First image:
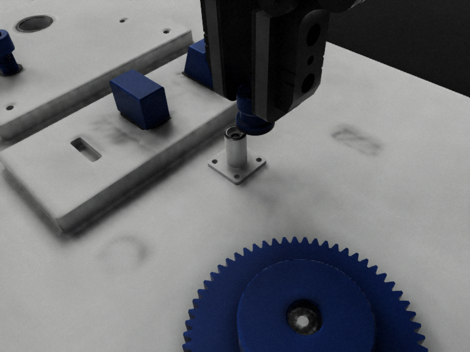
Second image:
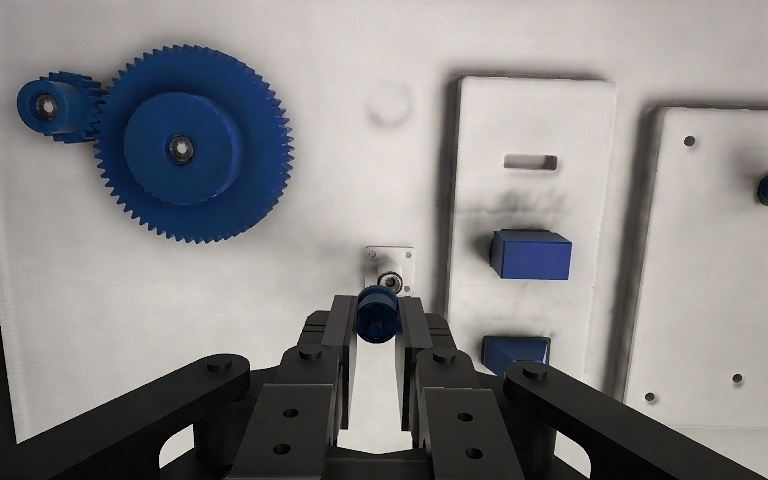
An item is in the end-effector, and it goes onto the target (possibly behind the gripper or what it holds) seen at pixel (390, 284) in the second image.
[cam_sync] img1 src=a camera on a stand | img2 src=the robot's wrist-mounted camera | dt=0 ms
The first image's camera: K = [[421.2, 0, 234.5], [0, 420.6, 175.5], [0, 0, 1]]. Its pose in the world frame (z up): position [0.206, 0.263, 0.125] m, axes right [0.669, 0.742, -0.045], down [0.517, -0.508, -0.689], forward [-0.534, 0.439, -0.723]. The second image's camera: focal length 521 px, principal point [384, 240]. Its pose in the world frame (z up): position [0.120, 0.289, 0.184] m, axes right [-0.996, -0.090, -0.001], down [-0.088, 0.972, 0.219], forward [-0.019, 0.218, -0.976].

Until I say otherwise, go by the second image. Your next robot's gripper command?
Move the item 4 mm right and 7 mm to the near side. Then push it straight on.
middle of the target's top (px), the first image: [235, 132]
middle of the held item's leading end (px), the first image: [255, 123]
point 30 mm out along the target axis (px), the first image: [231, 60]
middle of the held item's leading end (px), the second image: [377, 305]
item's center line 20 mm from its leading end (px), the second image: [376, 330]
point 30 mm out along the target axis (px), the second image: [391, 318]
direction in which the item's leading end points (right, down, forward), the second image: [0.00, -0.23, 0.97]
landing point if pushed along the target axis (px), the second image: [377, 303]
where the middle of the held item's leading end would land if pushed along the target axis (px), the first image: [255, 127]
